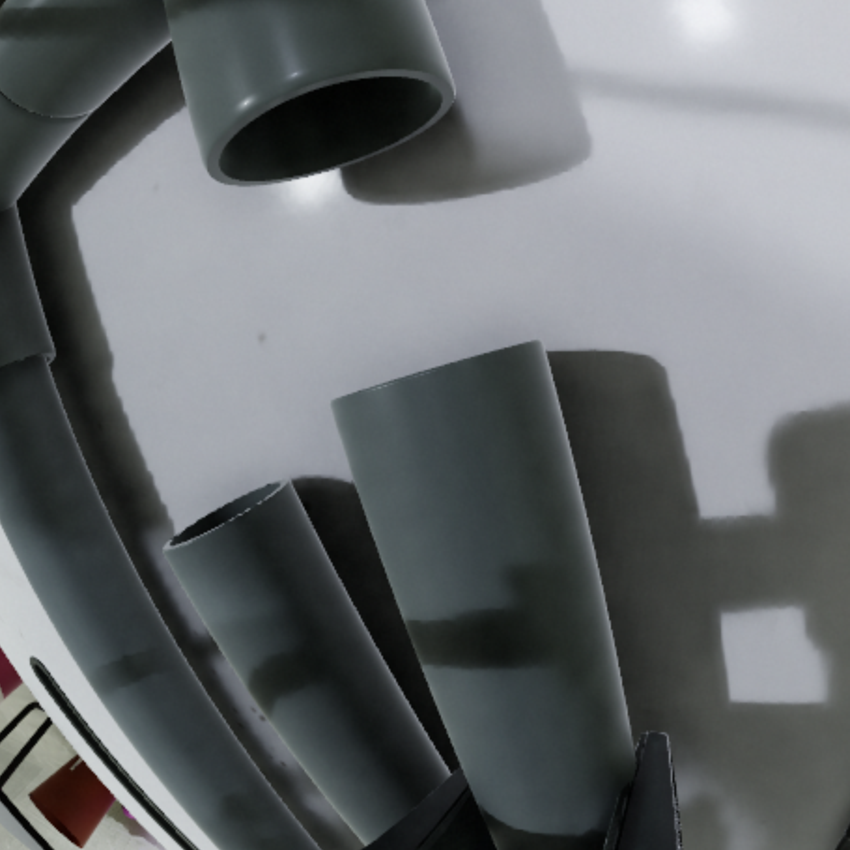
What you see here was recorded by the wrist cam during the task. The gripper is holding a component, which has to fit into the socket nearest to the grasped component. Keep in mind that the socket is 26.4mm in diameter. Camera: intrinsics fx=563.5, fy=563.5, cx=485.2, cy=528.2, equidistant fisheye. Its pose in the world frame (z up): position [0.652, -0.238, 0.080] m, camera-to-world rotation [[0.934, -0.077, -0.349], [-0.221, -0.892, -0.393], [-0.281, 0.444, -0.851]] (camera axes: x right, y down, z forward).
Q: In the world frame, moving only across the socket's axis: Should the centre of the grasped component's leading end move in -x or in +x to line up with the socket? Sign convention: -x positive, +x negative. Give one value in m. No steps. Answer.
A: +0.0041

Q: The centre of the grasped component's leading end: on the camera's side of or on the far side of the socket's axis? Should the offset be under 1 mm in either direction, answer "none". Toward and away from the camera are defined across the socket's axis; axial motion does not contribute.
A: Camera's side

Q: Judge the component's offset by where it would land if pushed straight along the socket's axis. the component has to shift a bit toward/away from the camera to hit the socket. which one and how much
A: away, 2.9 mm

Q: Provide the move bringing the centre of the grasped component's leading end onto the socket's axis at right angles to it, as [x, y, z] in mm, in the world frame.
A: [-4.1, -0.3, -1.2]

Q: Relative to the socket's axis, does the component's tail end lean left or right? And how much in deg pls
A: 1° left

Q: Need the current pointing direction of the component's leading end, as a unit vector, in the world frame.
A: [-0.08, 0.99, -0.08]

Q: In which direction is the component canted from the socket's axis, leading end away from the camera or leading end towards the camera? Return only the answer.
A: Away

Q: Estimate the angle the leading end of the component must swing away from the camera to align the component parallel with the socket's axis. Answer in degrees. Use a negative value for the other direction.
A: -5

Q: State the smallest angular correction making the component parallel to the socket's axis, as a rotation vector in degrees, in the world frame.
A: [5, 0, -1]
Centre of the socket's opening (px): (330,131)
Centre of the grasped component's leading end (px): (434,367)
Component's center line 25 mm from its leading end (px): (490,557)
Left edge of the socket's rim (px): (225,172)
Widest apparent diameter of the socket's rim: 228 px
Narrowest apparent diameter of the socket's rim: 77 px
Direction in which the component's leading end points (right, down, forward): [-0.27, -0.92, -0.30]
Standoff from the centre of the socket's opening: 0.0332 m
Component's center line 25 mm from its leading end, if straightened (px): (492,550)
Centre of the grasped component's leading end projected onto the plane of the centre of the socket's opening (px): (353,115)
